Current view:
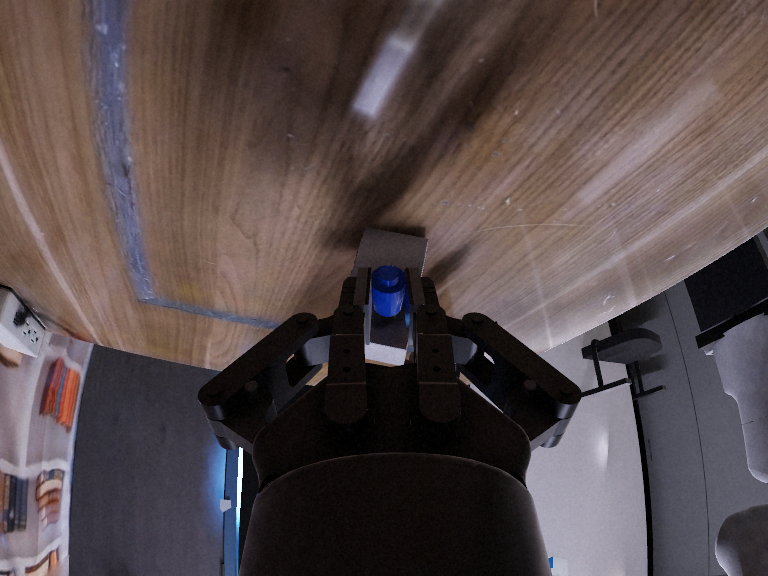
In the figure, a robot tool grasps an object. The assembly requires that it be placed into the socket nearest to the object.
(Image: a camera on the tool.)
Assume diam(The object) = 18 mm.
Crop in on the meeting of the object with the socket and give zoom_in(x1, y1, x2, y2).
zoom_in(350, 250, 460, 360)
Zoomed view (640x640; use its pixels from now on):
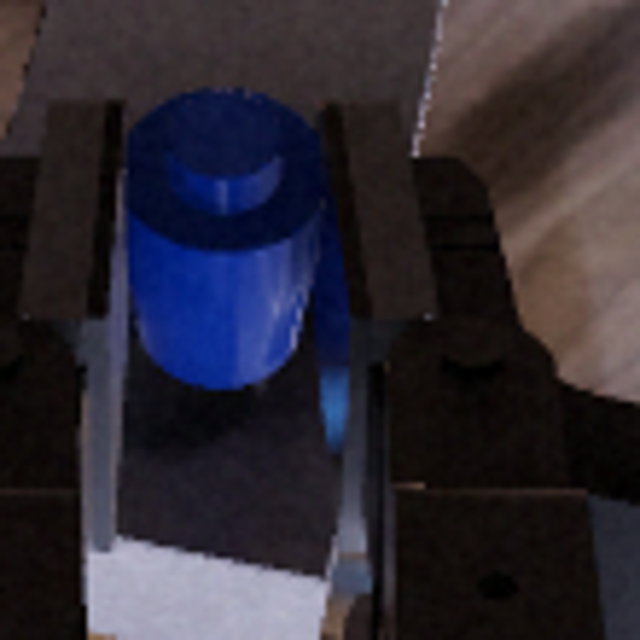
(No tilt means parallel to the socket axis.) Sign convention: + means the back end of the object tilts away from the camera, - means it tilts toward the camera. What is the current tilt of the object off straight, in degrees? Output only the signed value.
+7
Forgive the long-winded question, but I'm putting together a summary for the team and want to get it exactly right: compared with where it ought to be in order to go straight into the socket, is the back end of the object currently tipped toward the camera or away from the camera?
Away
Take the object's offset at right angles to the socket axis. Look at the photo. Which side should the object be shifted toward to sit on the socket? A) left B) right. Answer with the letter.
A
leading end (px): (219, 321)
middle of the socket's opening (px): (165, 353)
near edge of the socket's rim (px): (162, 452)
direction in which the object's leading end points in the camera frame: [-0.01, 0.59, 0.81]
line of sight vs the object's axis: 34°
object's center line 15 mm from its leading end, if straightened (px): (222, 245)
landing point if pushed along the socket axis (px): (218, 336)
